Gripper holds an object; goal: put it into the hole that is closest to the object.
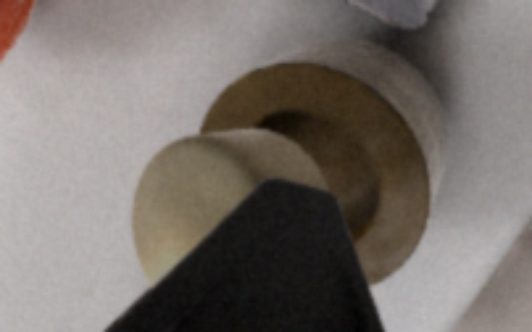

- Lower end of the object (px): (258, 213)
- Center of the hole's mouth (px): (302, 184)
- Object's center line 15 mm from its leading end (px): (204, 231)
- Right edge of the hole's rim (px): (379, 197)
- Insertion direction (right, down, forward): [0.40, -0.25, 0.88]
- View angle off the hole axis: 30°
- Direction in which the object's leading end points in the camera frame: [0.57, -0.03, 0.82]
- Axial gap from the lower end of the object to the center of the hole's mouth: 29 mm
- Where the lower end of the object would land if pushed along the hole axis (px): (311, 157)
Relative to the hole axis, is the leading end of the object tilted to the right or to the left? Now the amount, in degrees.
Right, 11°
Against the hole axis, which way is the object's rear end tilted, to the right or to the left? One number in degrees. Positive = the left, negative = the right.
11
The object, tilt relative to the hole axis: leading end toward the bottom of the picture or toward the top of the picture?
Down
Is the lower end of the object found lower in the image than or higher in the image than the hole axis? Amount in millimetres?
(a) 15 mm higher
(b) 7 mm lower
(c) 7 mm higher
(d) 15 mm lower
c
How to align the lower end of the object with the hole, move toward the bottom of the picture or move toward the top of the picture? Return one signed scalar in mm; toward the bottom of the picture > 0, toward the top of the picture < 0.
7
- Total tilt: 16°
